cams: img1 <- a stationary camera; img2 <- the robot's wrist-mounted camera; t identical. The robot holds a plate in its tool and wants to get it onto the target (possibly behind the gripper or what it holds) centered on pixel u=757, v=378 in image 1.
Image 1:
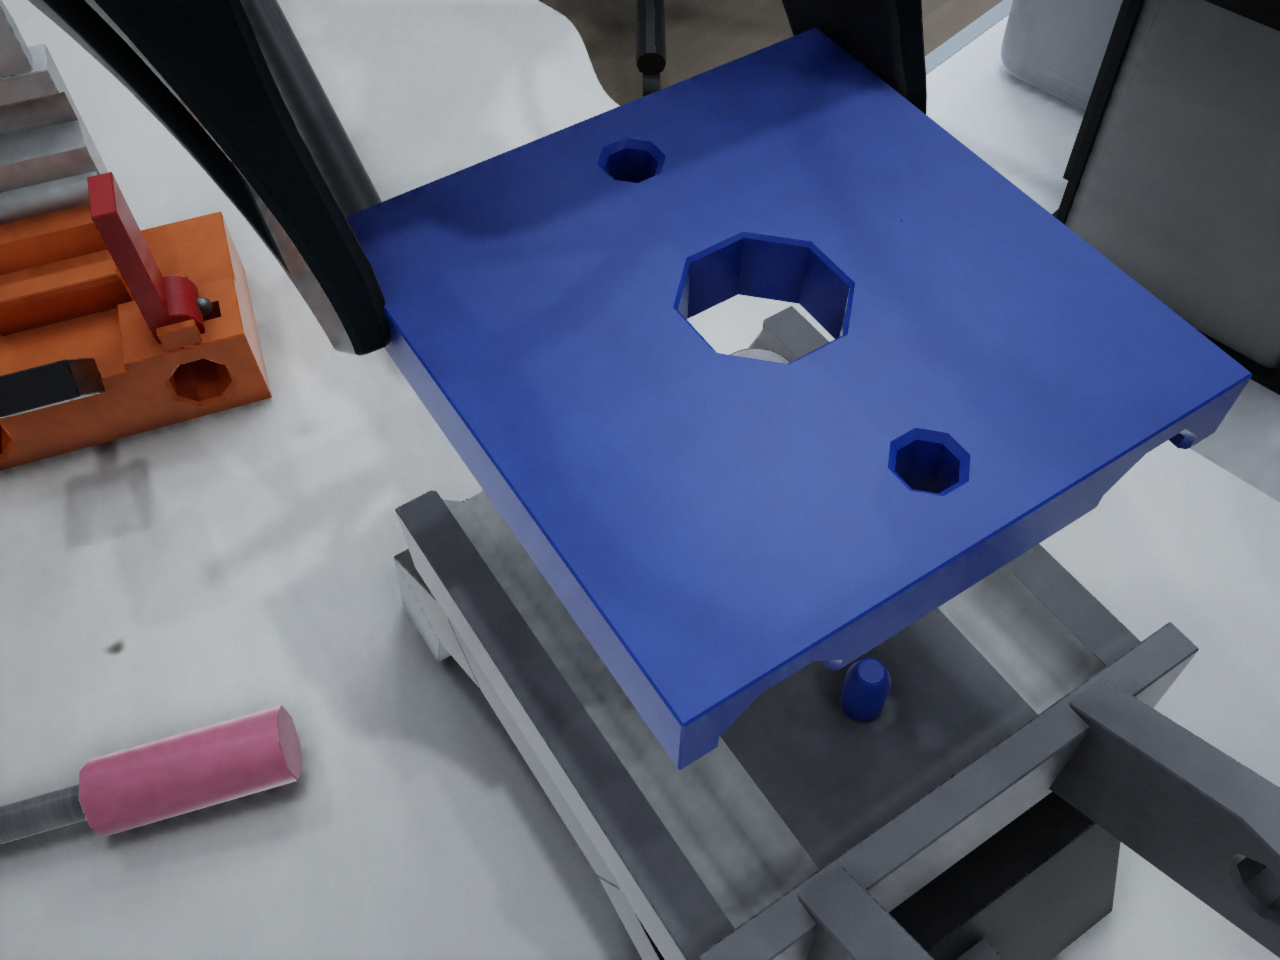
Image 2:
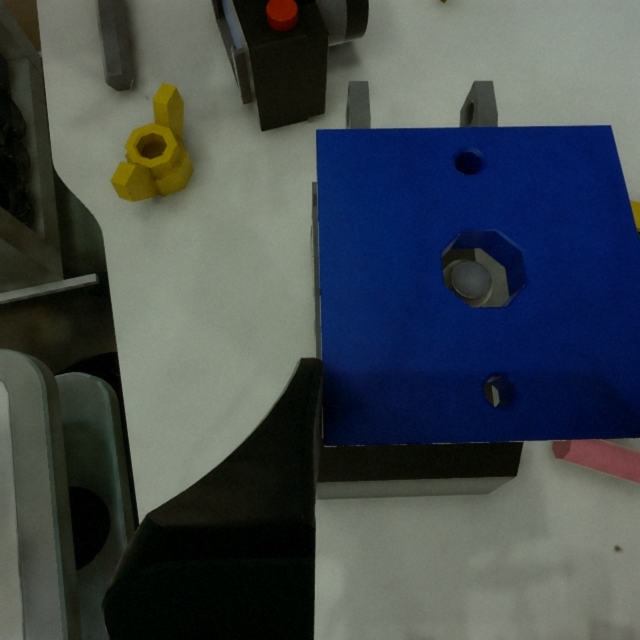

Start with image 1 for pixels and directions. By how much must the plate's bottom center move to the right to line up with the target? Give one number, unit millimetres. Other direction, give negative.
0.3
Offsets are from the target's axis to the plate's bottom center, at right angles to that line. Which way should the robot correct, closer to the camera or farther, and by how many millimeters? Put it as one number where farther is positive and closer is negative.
-2.7 mm
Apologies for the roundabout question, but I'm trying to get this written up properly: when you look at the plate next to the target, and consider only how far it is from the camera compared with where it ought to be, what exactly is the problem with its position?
It's too far from the camera
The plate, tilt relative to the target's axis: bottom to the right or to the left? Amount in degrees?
2° left
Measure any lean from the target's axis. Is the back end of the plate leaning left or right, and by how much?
Right, 2°
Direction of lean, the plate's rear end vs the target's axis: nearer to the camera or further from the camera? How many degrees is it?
1° nearer
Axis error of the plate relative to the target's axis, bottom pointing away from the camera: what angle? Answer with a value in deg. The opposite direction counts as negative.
1
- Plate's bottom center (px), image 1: [757, 356]
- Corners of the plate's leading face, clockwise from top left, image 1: [341, 286], [807, 89], [1215, 432], [679, 772]
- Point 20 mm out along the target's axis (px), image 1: [766, 275]
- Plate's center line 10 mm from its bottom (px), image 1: [763, 307]
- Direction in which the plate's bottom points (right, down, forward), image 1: [0.00, 0.58, 0.81]
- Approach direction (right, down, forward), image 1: [0.02, 0.59, 0.81]
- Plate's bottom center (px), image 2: [469, 283]
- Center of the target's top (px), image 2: [471, 278]
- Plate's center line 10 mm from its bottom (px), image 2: [481, 270]
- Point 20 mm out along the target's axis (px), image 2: [498, 251]
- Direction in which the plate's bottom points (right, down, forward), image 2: [-0.01, 0.28, 0.96]
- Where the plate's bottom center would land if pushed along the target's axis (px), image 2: [467, 285]
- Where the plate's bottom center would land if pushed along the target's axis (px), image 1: [756, 364]
